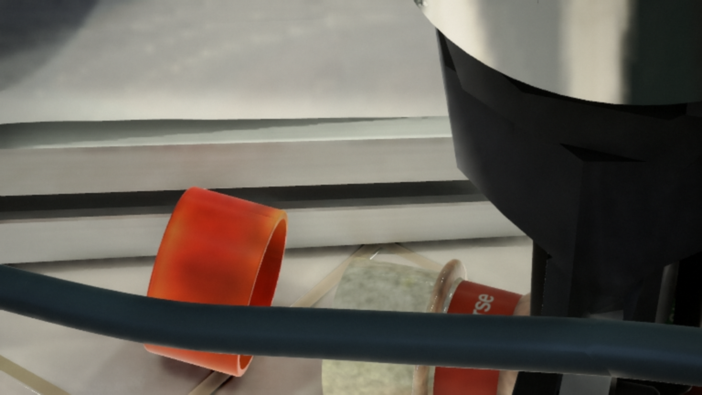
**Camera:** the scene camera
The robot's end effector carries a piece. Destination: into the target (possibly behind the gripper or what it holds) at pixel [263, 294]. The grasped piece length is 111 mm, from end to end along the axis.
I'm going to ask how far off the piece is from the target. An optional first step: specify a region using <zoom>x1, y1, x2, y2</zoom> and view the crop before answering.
<zoom>100, 75, 420, 395</zoom>
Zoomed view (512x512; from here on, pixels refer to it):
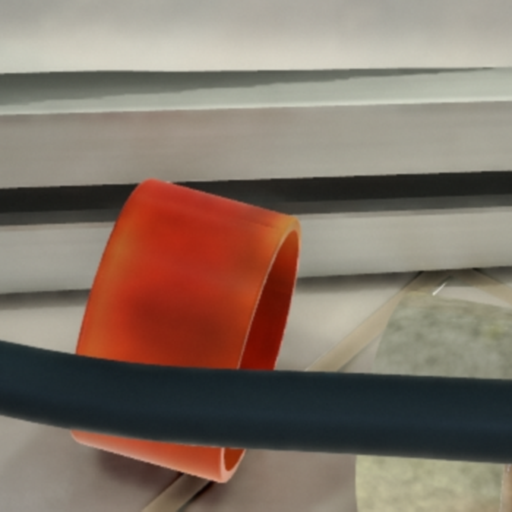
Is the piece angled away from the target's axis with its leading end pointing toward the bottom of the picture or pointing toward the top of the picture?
down
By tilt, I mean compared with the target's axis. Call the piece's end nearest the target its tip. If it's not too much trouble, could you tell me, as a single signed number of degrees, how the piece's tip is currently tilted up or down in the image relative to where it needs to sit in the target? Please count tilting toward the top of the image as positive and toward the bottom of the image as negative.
-4.9°
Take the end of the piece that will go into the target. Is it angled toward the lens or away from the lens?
Away from the lens
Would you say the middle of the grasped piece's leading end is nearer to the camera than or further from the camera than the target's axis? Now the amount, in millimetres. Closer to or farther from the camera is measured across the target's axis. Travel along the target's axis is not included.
1.5 mm nearer
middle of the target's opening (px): (261, 350)
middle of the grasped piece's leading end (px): (393, 412)
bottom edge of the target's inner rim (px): (227, 472)
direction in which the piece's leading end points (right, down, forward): [-0.95, -0.16, 0.25]
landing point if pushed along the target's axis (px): (253, 373)
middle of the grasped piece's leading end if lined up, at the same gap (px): (400, 388)
